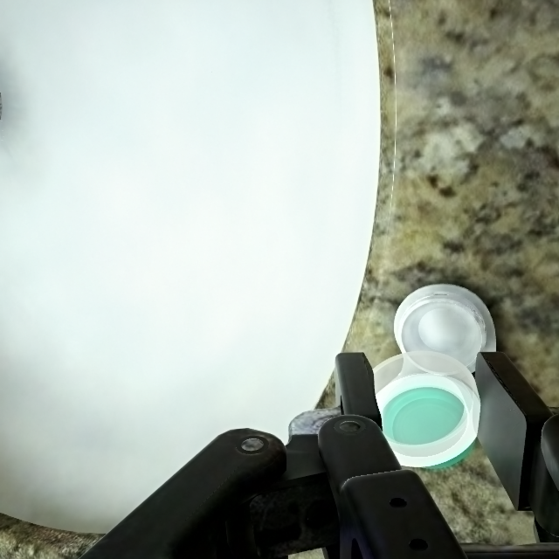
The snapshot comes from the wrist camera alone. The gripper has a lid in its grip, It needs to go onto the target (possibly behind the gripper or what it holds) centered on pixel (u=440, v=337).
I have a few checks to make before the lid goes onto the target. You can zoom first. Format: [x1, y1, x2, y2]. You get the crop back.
[309, 240, 559, 490]
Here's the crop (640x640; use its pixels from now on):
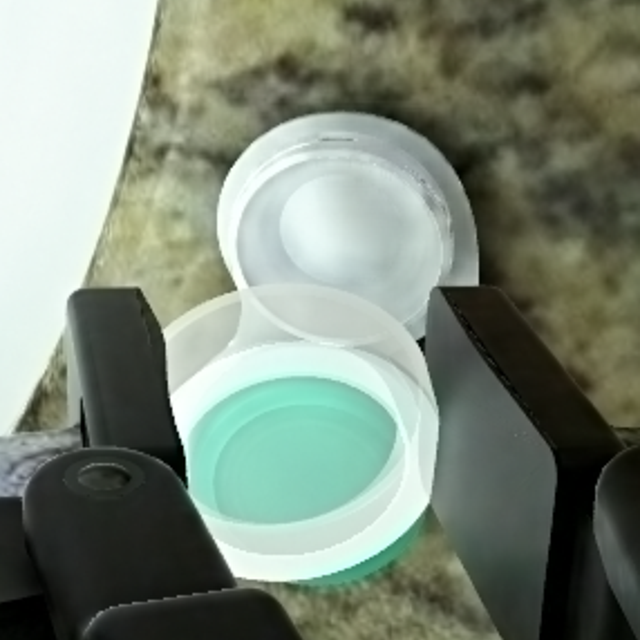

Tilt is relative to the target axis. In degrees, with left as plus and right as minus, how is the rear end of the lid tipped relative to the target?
-17°

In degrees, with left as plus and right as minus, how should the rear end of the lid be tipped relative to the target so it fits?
+17°

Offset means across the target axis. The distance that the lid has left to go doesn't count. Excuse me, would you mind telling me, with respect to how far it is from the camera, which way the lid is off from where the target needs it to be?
Too near the camera

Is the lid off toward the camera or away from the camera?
toward the camera

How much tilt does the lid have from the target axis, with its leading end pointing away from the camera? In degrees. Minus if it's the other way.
-5

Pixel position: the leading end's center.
[275, 412]

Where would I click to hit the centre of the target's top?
[337, 250]

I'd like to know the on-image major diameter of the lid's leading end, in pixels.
315

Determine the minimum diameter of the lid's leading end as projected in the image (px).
247

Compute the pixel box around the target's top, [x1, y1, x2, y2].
[227, 149, 450, 347]

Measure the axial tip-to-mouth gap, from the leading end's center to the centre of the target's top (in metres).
0.042

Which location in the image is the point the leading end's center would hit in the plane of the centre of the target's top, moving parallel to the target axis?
[312, 239]
